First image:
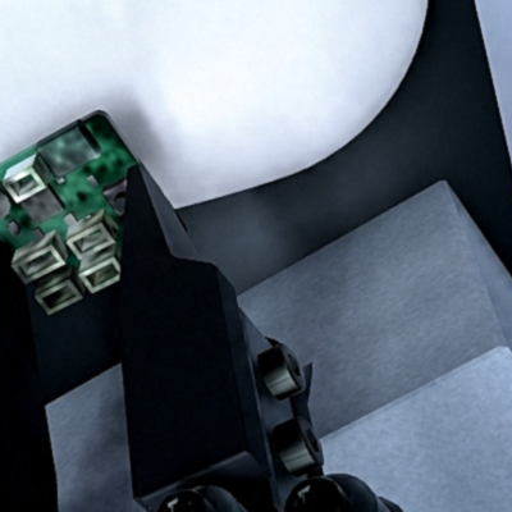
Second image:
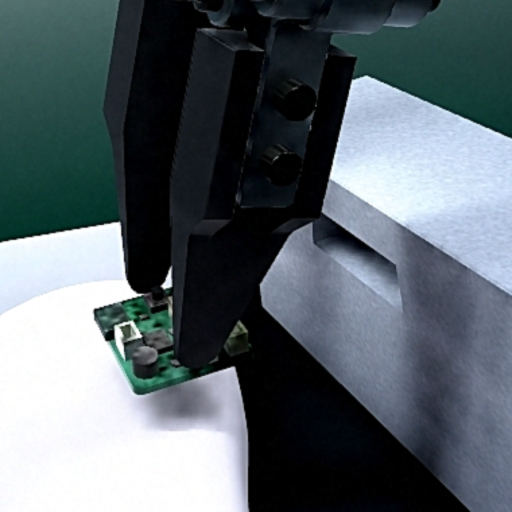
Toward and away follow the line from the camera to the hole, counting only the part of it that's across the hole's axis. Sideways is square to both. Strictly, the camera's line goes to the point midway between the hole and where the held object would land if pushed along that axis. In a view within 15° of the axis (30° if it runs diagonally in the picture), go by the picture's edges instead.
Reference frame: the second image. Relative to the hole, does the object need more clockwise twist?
No.

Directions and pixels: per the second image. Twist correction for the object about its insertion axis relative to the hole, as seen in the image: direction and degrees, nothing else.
counterclockwise 2°

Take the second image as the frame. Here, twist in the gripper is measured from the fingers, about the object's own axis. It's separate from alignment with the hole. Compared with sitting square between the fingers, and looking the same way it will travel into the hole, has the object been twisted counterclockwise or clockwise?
clockwise

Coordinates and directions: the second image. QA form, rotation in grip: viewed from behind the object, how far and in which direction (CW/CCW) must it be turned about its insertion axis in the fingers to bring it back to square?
2° CCW

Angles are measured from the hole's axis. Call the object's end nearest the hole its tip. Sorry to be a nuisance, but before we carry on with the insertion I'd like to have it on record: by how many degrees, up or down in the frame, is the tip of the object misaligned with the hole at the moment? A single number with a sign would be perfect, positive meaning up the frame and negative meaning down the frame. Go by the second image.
-5°

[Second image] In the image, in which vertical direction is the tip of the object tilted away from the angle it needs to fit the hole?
Down
